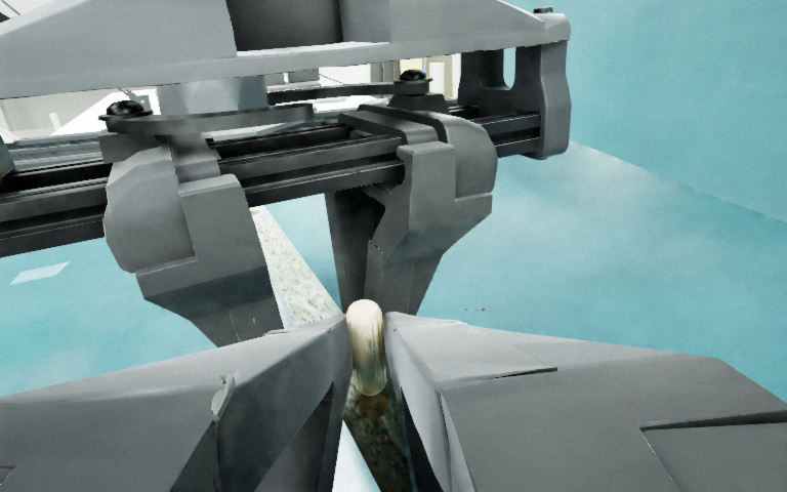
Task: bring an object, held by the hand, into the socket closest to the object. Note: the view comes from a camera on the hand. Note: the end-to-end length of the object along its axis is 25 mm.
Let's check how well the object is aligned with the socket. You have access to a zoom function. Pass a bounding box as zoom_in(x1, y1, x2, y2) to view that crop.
zoom_in(280, 260, 460, 440)
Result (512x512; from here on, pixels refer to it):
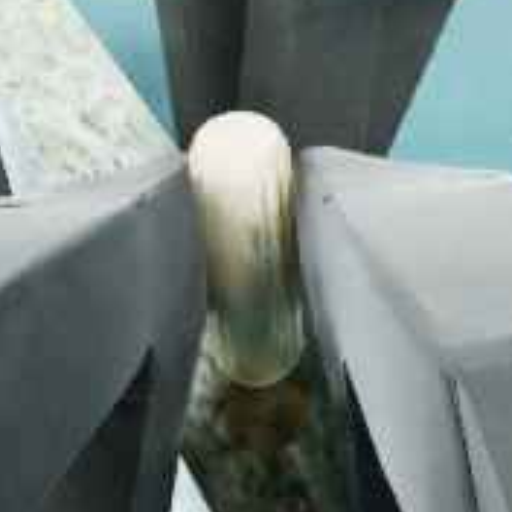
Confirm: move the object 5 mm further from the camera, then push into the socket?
Not yet. That move goes the wrong way. Tilt the object's top 6.7 deg further from the camera, pivoting on its bottom. Move the object 5 mm nearer to the camera. Then push it straight in.
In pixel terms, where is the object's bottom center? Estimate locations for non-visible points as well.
[258, 359]
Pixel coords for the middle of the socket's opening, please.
[264, 414]
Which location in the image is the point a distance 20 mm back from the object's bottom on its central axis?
[241, 180]
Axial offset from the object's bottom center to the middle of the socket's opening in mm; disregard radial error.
1 mm
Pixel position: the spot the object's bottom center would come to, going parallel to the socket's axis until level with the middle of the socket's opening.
[259, 372]
